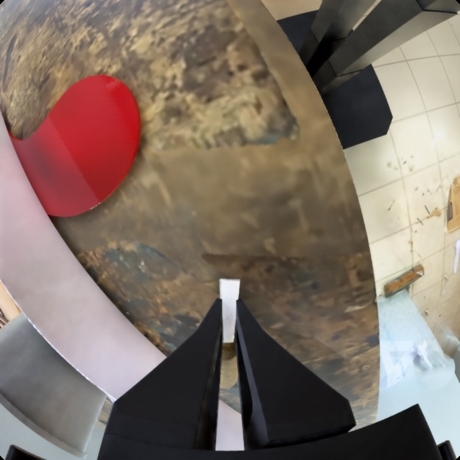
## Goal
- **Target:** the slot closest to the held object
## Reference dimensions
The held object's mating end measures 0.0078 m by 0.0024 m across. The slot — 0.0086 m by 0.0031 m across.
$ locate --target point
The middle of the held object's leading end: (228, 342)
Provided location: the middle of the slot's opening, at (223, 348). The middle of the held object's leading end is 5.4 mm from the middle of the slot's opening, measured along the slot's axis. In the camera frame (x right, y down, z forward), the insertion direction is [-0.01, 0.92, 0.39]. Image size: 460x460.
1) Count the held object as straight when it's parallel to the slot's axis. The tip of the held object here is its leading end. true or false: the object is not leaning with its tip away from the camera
true
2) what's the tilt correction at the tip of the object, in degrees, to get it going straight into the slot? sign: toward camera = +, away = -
-12°
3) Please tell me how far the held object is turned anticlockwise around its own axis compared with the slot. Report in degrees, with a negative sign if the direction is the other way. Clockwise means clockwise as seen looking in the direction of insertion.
0
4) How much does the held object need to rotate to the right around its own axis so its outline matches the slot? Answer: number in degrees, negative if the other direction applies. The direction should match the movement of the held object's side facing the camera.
0
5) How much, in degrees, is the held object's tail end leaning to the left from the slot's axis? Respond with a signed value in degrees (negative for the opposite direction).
-1
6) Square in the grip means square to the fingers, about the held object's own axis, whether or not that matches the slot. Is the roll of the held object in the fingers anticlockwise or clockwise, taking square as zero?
clockwise
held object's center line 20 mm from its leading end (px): (228, 311)
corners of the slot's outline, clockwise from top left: (216, 345), (231, 347), (231, 351), (215, 349)
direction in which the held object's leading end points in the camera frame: [-0.02, 0.98, 0.20]
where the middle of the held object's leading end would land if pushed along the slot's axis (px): (228, 347)
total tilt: 12°
